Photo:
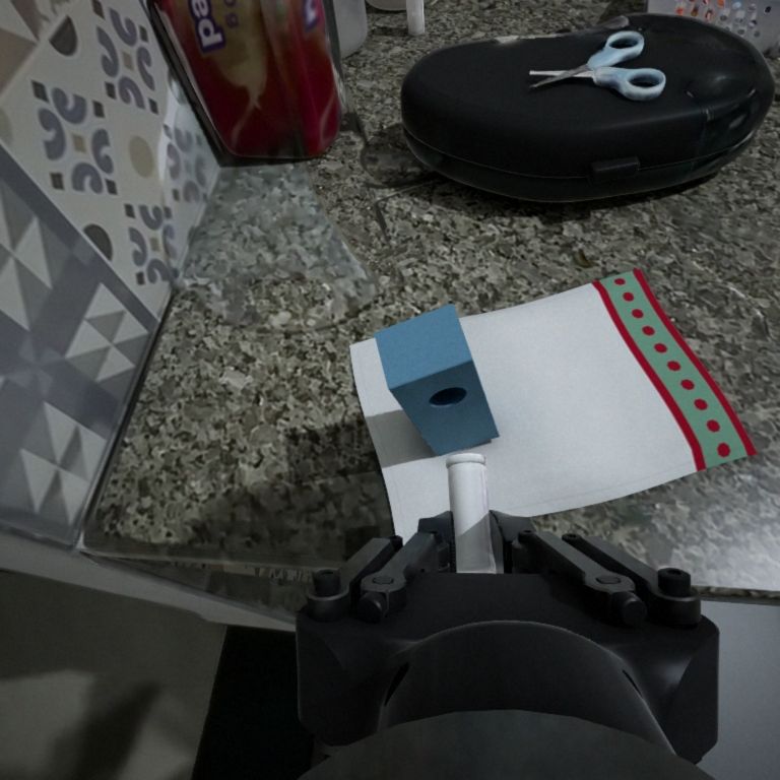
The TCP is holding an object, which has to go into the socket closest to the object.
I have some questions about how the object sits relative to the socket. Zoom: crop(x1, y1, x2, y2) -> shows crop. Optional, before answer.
crop(290, 270, 620, 600)
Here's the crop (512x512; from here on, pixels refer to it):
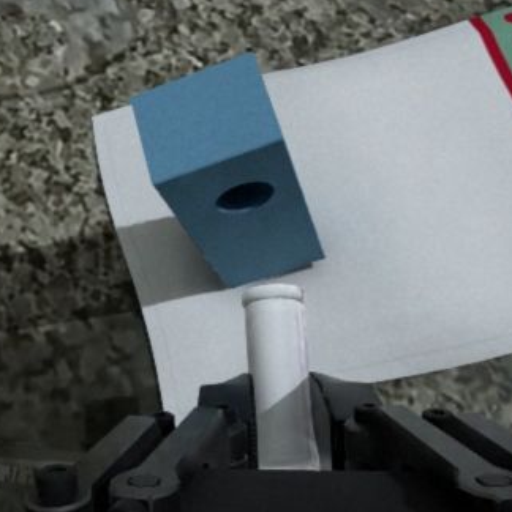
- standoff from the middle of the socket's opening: 35.6 mm
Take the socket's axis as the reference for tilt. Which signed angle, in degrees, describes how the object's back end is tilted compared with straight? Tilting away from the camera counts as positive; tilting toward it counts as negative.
+2.6°
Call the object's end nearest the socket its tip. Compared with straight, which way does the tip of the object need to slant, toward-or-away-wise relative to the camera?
Away from the camera
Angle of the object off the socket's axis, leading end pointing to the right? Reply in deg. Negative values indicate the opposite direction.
12.5
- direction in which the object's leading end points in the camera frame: [-0.01, -0.91, 0.42]
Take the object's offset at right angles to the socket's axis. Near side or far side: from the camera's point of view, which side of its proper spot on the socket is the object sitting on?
Near side
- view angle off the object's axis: 73.2 degrees
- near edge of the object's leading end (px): [269, 283]
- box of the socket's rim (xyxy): [215, 181, 274, 213]
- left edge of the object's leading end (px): [241, 295]
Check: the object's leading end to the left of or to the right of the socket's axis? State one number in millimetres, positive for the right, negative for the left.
-0.5
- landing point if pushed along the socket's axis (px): [240, 189]
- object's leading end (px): [272, 293]
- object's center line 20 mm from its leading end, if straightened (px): [293, 358]
